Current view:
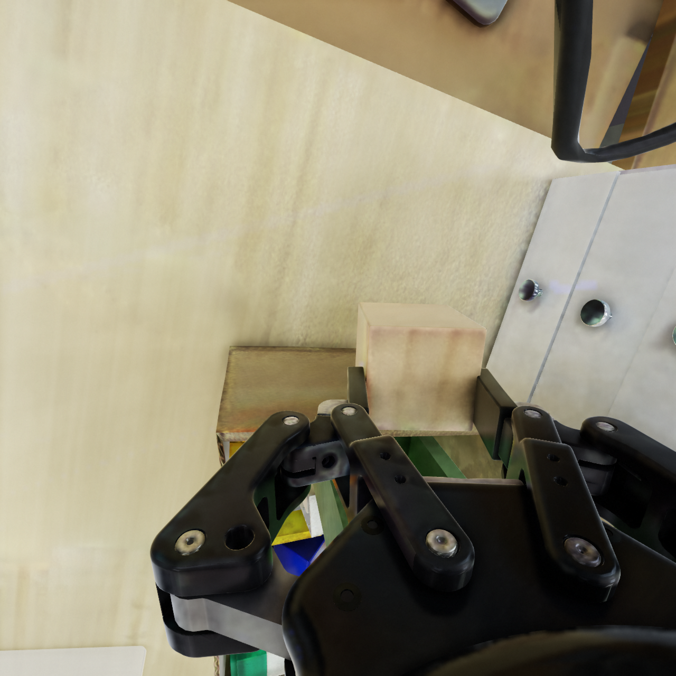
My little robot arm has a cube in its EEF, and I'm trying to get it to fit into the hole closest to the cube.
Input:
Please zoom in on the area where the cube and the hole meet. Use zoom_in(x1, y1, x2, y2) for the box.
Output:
zoom_in(260, 270, 560, 570)
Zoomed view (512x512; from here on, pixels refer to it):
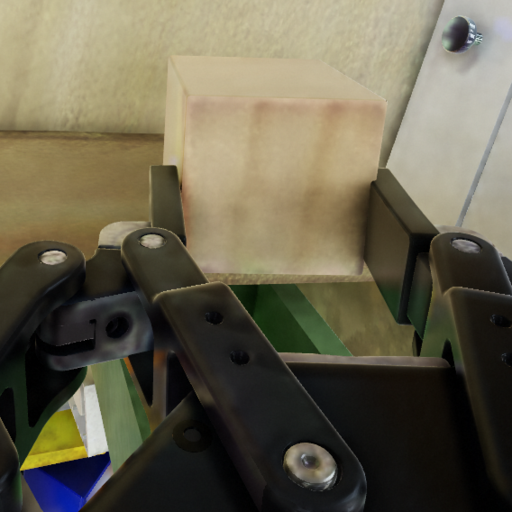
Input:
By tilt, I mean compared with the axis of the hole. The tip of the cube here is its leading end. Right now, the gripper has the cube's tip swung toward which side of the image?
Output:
Right
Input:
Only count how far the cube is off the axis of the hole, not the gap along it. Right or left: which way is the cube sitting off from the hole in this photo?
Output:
right
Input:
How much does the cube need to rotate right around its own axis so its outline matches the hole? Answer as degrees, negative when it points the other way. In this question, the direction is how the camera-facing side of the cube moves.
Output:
10
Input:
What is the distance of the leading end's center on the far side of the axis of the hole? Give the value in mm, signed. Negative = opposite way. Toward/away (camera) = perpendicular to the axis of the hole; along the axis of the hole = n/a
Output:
-4.4
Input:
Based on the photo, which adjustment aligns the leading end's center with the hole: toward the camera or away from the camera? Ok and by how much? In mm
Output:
away, 4.4 mm
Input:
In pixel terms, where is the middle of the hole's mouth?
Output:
(220, 318)
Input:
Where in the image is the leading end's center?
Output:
(249, 230)
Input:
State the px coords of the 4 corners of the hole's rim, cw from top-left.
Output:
(127, 275), (260, 271), (332, 369), (165, 380)
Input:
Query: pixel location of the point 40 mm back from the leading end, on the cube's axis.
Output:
(261, 96)
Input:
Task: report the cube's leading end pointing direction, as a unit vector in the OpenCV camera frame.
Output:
[-0.03, 0.96, 0.27]
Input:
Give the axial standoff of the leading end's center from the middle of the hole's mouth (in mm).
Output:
33.5 mm
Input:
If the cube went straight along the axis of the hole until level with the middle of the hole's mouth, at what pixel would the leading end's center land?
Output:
(234, 329)
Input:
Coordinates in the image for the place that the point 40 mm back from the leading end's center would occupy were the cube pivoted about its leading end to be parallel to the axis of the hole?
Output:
(269, 97)
